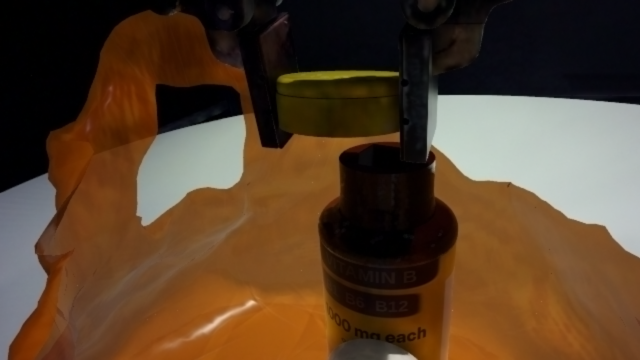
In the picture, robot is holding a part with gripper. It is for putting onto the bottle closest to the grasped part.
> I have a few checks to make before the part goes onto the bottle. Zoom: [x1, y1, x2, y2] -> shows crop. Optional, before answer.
[150, 0, 500, 350]
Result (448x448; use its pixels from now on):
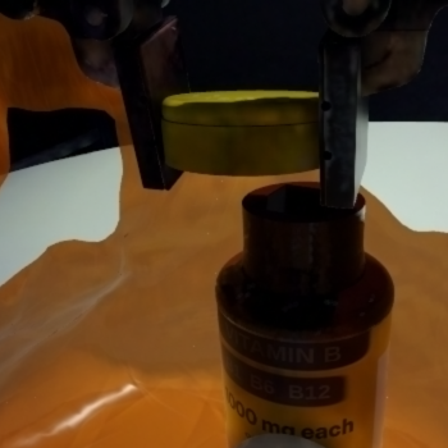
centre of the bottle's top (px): (302, 199)
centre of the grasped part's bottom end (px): (247, 158)
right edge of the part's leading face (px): (331, 158)
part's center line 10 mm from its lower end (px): (247, 116)
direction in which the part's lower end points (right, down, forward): [0.02, 0.95, 0.31]
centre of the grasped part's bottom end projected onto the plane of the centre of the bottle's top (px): (249, 216)
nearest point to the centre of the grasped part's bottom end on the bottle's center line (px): (303, 145)
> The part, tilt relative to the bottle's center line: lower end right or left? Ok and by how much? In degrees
2° left
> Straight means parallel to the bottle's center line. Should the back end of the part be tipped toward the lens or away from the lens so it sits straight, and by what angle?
Toward the lens, 5°
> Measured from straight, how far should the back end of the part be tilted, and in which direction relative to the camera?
5°, toward the camera
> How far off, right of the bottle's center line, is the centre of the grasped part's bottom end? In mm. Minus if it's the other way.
-13.7
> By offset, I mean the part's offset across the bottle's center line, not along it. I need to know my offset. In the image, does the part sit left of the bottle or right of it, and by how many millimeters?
Left of it, 13.7 mm
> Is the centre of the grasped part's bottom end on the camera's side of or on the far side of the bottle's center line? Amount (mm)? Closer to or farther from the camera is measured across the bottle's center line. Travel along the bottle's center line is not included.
11.2 mm to the camera's side
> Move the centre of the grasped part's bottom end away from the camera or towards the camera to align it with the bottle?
away
